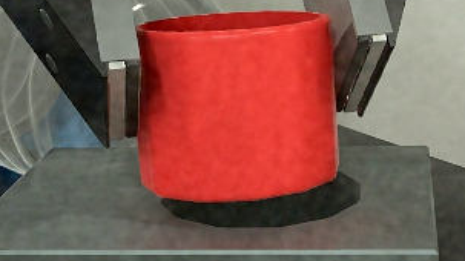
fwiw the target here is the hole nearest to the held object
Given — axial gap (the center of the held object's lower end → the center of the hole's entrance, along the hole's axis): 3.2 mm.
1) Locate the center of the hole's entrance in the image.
[262, 193]

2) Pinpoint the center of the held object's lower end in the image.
[242, 179]

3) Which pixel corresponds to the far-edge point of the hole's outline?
[260, 163]

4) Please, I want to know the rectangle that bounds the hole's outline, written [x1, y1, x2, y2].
[161, 163, 360, 227]

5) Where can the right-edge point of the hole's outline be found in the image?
[362, 188]

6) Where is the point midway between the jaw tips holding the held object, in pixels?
[243, 90]

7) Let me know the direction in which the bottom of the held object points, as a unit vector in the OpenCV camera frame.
[0.05, 0.96, 0.29]

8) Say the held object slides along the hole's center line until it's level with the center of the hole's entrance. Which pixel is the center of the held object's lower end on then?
[243, 195]

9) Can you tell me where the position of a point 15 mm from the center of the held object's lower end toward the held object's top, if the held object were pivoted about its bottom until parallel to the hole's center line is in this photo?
[237, 98]

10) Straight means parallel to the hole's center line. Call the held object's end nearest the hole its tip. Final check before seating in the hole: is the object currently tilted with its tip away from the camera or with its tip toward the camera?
It is tilted with its tip 3.6° toward the camera.

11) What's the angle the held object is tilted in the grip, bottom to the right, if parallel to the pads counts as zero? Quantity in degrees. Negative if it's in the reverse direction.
-0.3

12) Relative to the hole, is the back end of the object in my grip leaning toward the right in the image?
No

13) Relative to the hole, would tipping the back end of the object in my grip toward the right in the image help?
Yes
